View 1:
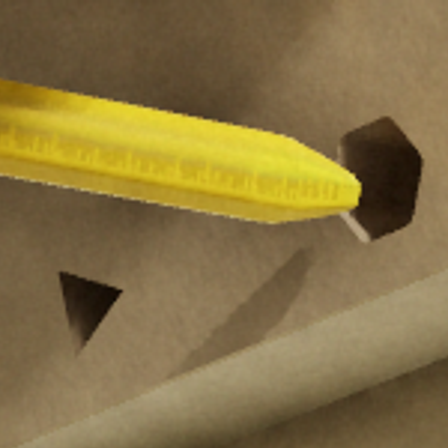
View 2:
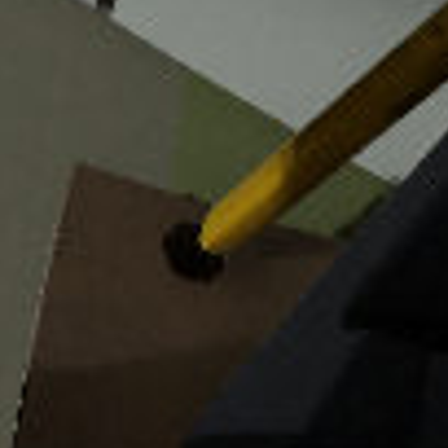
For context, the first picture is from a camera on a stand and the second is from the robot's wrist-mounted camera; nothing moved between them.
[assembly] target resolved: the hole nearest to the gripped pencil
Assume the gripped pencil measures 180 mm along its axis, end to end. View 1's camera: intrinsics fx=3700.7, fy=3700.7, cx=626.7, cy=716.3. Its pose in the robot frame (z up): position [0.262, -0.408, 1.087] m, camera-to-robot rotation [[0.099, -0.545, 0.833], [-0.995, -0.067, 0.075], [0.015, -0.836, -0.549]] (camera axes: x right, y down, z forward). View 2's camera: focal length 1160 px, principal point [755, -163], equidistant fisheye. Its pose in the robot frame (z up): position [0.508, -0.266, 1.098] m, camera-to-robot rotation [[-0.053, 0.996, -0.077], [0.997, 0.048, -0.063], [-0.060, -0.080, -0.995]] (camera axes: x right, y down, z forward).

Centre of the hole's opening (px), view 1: [376, 179]
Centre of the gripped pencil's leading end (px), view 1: [353, 194]
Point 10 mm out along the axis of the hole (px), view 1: [302, 168]
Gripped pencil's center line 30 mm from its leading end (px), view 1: [66, 139]
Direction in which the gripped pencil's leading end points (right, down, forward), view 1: [0.76, 0.06, 0.65]
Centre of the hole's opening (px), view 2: [195, 251]
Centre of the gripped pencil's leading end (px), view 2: [208, 244]
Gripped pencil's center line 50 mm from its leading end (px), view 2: [373, 103]
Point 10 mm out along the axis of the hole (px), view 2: [210, 217]
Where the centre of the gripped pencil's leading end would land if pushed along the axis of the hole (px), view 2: [206, 249]
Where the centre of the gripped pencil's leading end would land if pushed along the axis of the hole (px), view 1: [364, 195]
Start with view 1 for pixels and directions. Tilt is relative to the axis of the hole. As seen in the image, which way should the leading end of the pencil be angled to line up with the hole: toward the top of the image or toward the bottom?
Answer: top
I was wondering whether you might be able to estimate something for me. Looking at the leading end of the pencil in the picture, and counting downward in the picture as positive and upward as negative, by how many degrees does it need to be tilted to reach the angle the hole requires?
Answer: -2°
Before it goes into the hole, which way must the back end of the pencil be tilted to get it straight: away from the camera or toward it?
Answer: The back end must be tilted 14° toward the camera.
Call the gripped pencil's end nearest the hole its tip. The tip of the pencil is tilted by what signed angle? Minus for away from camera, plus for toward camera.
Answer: +14°
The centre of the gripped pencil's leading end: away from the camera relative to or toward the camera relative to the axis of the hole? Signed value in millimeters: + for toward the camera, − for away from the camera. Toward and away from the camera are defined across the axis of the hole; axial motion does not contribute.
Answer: -1
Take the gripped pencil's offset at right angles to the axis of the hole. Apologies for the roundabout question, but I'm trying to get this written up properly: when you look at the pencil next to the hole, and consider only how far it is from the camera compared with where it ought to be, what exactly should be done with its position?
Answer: Move it closer to the camera
